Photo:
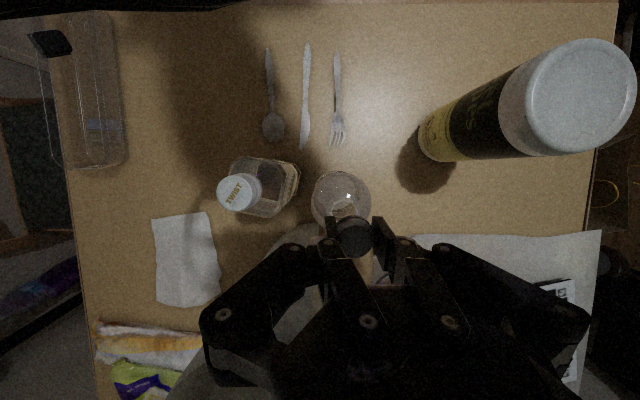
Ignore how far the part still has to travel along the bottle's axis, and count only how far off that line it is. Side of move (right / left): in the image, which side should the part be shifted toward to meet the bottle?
Left
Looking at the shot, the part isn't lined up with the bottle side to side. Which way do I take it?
Left
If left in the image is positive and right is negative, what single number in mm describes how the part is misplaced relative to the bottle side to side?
-2.8 mm
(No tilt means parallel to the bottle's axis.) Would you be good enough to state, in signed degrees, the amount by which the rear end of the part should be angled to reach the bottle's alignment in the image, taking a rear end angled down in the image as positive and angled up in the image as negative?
-10°
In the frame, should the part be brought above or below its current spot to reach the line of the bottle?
Above
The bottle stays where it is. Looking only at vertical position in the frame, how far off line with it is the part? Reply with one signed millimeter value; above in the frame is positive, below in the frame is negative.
-8.5 mm
